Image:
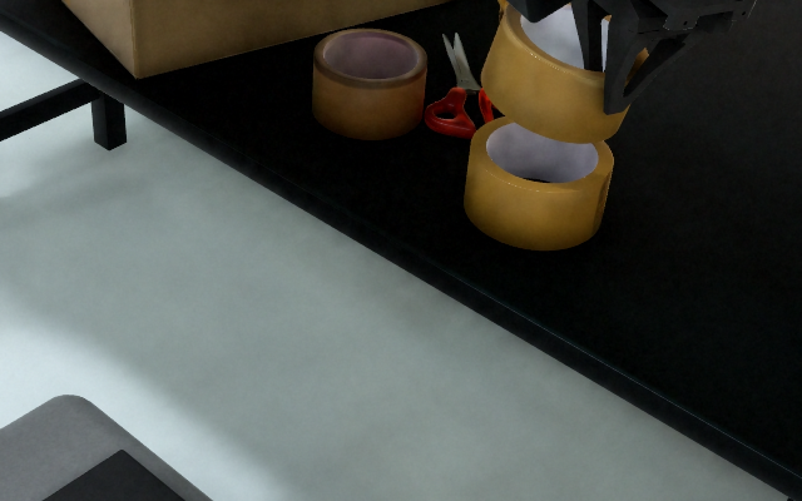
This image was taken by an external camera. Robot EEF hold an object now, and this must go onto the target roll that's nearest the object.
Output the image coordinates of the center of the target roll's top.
x=542, y=151

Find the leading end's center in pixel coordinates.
x=550, y=97

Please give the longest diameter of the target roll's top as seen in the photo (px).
144 px

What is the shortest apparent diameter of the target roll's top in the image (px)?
77 px

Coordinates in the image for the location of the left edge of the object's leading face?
x=480, y=73

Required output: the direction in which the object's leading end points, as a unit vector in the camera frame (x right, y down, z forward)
[-0.27, 0.72, 0.64]

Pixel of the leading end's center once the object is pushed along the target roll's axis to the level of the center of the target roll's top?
x=541, y=151

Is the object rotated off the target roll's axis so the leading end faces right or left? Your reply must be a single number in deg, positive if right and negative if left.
-12

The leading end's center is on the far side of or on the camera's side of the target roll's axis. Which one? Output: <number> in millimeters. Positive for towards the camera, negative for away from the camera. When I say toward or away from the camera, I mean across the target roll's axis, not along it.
0

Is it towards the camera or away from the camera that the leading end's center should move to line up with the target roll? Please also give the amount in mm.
0 mm
